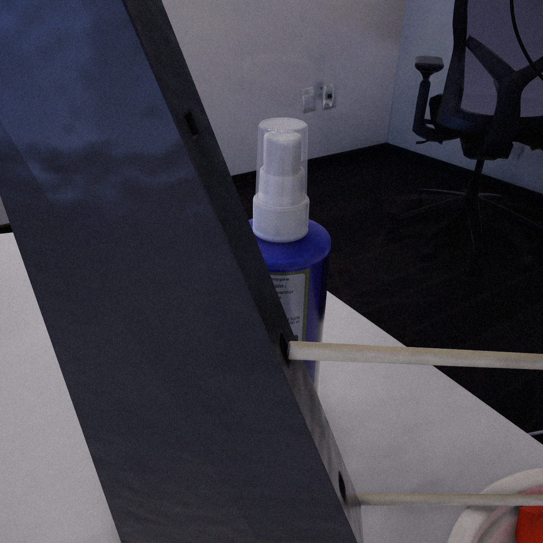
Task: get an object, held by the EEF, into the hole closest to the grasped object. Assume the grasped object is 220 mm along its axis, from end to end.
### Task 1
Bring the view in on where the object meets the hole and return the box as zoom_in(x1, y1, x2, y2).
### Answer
zoom_in(240, 300, 370, 430)
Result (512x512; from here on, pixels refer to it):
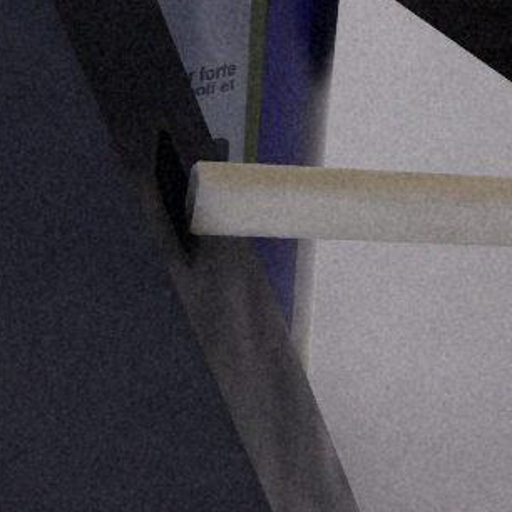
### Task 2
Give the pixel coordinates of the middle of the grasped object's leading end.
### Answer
(190, 197)
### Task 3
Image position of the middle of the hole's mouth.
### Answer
(175, 190)
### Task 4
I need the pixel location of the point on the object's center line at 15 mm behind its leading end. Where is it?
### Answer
(376, 206)
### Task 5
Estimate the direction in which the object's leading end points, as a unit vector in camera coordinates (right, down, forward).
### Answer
[-0.99, -0.07, -0.14]
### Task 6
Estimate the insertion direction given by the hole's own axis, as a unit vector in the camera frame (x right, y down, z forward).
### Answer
[-0.94, 0.23, 0.25]
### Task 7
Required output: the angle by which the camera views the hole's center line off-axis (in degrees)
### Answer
75 degrees
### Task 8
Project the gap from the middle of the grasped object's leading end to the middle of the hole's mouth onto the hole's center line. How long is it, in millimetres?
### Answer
2 mm
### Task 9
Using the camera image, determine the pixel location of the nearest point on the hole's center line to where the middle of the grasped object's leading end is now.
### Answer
(197, 185)
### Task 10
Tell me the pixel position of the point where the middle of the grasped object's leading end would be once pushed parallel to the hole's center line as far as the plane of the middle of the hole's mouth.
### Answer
(168, 201)
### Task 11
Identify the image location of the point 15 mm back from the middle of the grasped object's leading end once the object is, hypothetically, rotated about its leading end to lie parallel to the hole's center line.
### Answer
(378, 160)
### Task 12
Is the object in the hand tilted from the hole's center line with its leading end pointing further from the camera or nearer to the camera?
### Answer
Nearer
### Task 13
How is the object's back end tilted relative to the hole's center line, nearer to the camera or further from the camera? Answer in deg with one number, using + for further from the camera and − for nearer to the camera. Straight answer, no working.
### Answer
+26
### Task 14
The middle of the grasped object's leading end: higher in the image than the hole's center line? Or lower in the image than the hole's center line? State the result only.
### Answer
Lower
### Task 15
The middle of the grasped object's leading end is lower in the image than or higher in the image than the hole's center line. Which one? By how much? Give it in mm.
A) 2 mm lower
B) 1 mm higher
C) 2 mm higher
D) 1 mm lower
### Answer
D
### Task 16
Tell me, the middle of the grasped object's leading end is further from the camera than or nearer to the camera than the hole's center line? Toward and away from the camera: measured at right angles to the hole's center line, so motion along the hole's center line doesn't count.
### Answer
Nearer
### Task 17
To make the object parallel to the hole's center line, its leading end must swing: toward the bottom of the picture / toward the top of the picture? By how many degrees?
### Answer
Down, 13 degrees
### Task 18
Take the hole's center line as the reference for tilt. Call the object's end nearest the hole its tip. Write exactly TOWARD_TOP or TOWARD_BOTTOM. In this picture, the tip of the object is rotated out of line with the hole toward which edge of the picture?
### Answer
TOWARD_TOP
